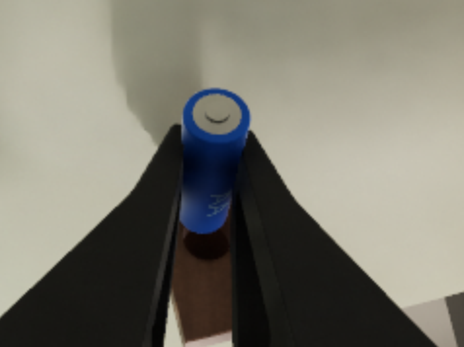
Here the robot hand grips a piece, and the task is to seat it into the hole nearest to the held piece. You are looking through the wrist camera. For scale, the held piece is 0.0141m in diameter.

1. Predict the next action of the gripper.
Tilt the piece's rear end 4° to the near side, pivoting on its leading end. Shift the piece 2.8 mm right and 4.0 mm to the near side. Then guide it straight in.
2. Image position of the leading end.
(202, 212)
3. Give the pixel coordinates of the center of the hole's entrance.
(208, 236)
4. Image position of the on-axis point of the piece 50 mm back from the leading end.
(217, 111)
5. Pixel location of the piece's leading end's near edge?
(198, 234)
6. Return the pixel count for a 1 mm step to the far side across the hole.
3.2
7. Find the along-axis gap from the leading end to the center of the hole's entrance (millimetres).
9.1 mm
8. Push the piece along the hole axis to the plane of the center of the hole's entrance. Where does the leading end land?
(200, 222)
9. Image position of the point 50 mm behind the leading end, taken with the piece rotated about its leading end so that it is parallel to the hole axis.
(213, 126)
